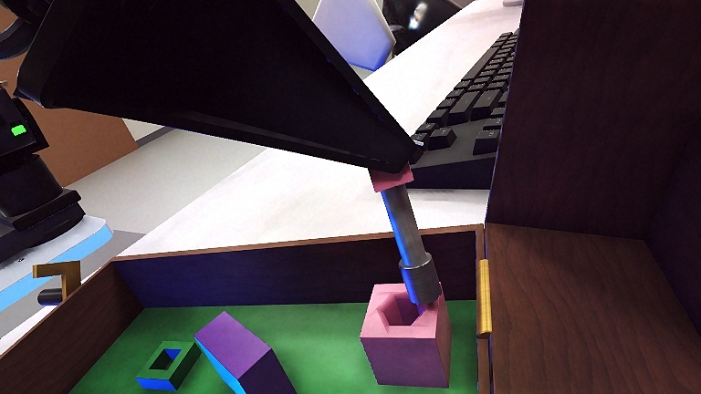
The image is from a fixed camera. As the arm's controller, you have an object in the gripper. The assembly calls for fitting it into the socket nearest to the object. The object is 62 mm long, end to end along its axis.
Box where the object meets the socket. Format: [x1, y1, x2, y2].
[360, 180, 530, 350]
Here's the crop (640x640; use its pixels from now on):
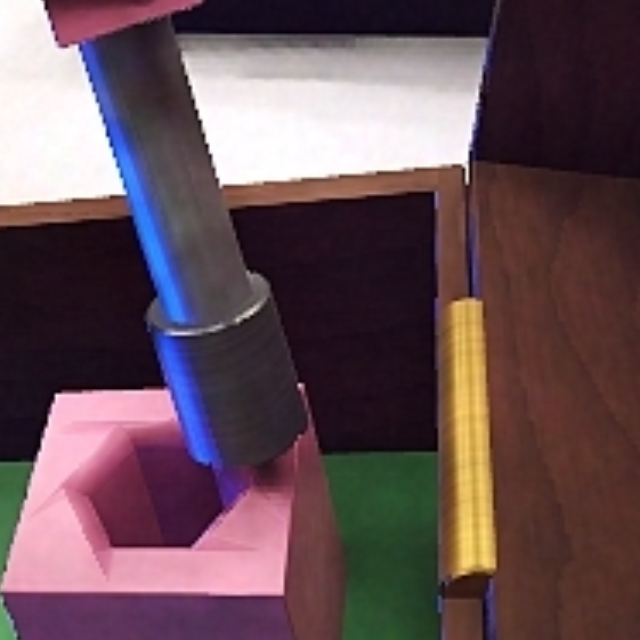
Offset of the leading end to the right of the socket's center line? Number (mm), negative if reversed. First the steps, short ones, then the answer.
Leading end at (248, 433), socket at (156, 482)
Gap along the axis ≈ 4.9 mm
Pushed straight in, it lands at (258, 472)
Its miss has a component of 101.0 px to the right
Scale that way ≈ 10.68 px/mm
Offset = 101.0 / 10.68 = 9.5 mm
So: 9.5
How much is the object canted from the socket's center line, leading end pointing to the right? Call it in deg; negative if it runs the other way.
1
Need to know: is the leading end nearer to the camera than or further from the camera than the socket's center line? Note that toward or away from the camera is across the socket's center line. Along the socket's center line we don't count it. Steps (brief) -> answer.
Leading end at (248, 433), socket at (156, 482)
Gap along the axis ≈ 4.9 mm
Pushed straight in, it lands at (258, 472)
Its miss has a component of 16.9 px nearer to the camera
Scale that way ≈ 7.78 px/mm
Offset = 16.9 / 7.78 = 2.2 mm
So: Nearer
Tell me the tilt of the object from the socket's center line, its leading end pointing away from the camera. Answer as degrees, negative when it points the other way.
-12
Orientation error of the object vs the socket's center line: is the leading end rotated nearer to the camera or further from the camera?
Nearer
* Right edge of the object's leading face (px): (308, 416)
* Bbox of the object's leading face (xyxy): [187, 399, 309, 470]
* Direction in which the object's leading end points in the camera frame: [0.31, 0.92, 0.25]
